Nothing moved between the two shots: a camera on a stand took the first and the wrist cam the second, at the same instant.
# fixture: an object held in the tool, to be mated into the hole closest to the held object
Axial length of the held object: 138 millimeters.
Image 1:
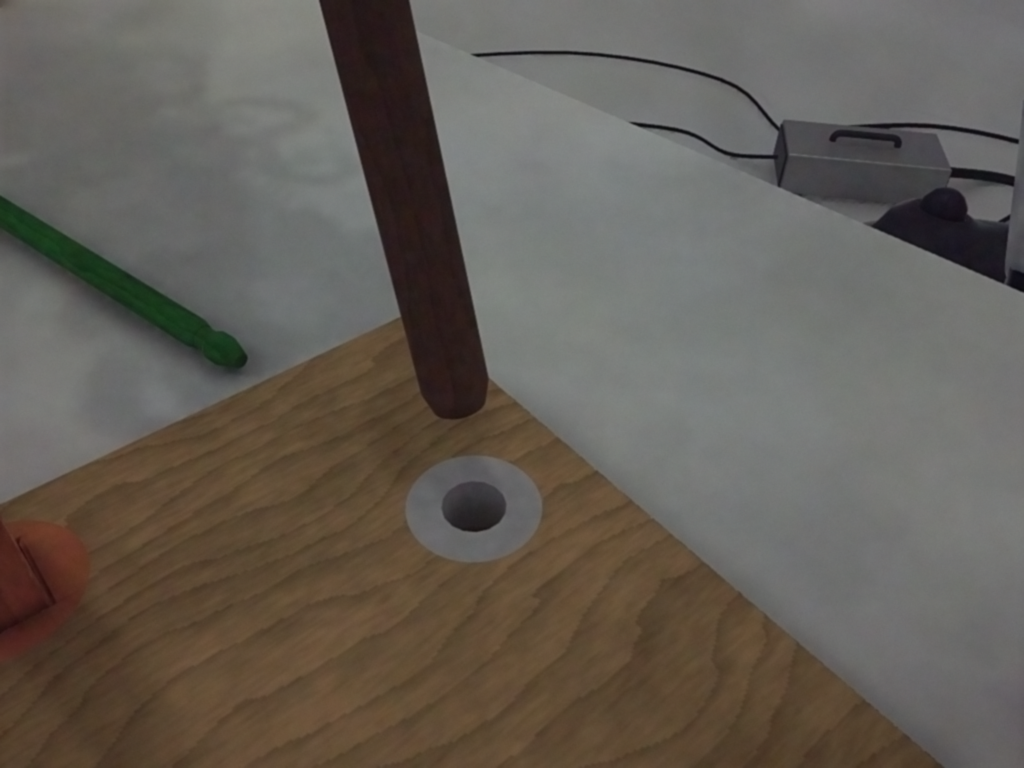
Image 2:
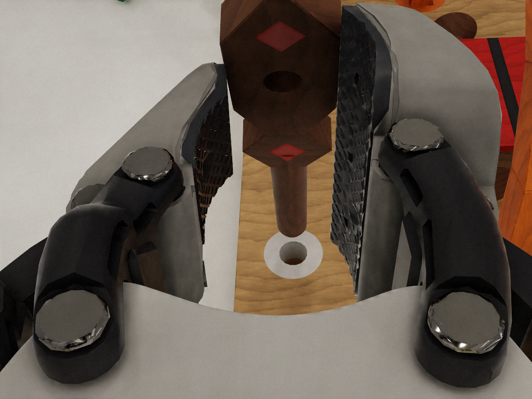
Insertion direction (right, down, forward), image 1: [-0.02, 0.73, 0.68]
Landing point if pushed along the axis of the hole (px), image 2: (294, 259)
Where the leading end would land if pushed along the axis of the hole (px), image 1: (461, 497)

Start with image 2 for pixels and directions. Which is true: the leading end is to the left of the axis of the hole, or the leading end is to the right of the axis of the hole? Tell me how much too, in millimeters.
0 mm
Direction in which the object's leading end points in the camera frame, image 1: [0.16, 0.84, 0.52]
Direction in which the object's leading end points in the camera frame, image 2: [0.06, 0.37, 0.93]

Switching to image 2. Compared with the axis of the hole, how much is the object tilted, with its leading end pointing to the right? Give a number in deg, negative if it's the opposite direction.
-0.2
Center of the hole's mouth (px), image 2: (293, 253)
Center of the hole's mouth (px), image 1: (473, 506)
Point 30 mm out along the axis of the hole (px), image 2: (290, 209)
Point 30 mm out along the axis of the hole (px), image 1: (472, 380)
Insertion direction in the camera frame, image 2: [0.07, 0.60, 0.80]
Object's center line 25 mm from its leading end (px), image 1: (426, 263)
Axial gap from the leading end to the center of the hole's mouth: 23 mm

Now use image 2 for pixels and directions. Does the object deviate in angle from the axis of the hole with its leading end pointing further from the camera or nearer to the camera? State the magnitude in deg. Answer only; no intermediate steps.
15.3 degrees further

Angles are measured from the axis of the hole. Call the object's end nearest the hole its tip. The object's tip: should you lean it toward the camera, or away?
toward
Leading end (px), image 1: (459, 405)
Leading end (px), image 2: (292, 226)

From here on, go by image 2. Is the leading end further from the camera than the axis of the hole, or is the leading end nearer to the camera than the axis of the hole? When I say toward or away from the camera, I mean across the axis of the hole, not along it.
Nearer

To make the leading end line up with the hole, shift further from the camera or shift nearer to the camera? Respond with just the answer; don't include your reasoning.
Further
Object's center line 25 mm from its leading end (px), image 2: (290, 202)
